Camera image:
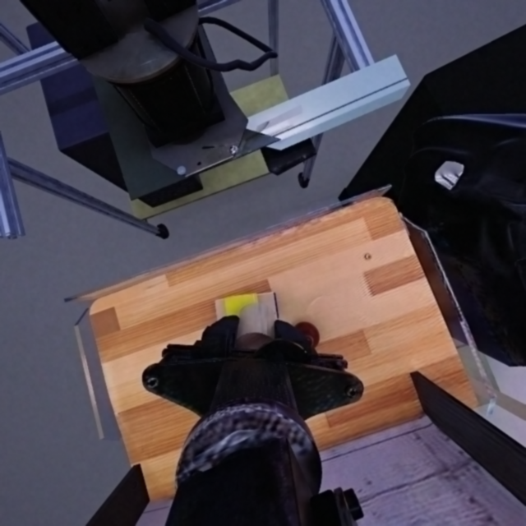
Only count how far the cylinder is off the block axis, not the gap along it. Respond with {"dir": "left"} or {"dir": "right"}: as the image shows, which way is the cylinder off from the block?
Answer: {"dir": "right"}
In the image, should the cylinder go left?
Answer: Yes
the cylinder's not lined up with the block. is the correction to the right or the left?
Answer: to the left
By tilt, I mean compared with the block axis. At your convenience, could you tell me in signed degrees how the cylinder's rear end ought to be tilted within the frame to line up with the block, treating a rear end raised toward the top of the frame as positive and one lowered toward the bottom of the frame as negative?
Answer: +35°
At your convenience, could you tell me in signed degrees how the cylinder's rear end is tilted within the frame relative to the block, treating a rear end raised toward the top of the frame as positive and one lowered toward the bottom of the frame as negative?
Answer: -35°
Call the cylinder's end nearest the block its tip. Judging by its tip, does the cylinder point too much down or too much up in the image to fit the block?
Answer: up
